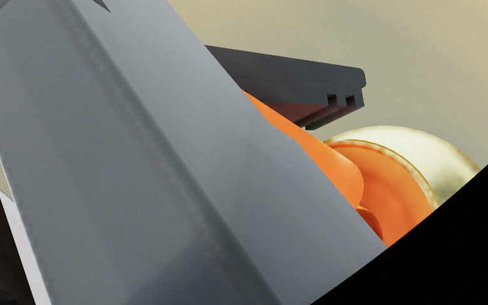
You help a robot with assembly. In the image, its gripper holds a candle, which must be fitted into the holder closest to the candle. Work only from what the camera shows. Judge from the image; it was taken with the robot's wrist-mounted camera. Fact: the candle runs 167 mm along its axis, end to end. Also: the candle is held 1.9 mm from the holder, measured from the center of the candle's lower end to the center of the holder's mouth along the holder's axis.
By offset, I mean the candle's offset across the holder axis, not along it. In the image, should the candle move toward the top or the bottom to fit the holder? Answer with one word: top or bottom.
bottom
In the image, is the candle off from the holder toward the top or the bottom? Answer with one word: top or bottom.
top
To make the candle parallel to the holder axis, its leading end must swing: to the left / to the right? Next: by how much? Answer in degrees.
left, 16°
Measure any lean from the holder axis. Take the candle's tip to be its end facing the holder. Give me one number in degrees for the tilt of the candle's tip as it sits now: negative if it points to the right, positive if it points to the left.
-16°
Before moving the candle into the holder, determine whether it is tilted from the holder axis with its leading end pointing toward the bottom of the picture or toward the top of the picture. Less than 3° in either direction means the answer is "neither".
down
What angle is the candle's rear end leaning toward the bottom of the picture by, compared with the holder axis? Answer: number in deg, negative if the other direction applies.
-7
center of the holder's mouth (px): (345, 236)
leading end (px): (336, 190)
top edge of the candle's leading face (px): (337, 158)
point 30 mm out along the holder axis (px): (314, 223)
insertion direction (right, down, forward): [0.17, 0.28, 0.94]
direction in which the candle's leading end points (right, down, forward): [0.43, 0.38, 0.82]
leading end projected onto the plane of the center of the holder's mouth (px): (337, 191)
